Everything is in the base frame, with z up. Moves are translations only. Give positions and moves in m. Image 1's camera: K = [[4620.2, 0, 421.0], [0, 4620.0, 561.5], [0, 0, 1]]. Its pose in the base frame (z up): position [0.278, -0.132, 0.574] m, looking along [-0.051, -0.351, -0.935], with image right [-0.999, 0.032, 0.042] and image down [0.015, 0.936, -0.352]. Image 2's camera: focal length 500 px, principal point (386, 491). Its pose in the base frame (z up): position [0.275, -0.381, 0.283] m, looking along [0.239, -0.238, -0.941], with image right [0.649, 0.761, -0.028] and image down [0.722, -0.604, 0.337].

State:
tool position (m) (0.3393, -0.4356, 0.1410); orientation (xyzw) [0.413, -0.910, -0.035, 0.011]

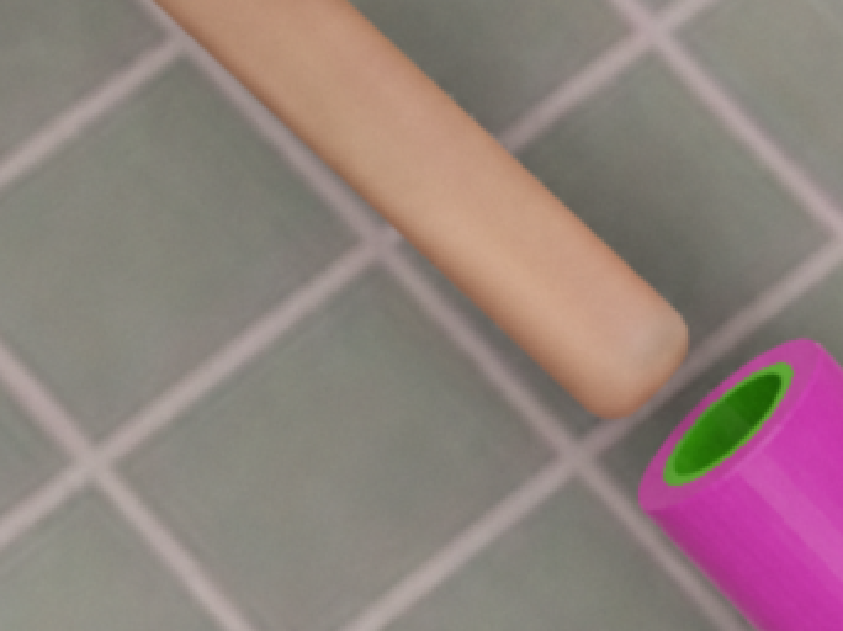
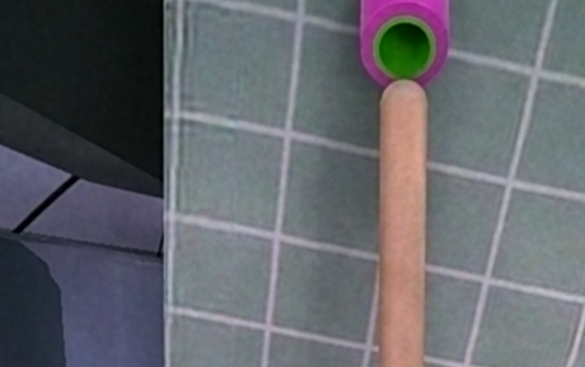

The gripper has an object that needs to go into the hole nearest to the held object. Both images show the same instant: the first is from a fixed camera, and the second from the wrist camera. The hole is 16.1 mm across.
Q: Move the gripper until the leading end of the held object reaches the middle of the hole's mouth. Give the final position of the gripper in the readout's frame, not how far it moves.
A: (0.3319, -0.4292, 0.1442)

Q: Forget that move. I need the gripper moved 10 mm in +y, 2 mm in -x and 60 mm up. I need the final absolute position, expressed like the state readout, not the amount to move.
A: (0.3373, -0.4256, 0.2010)
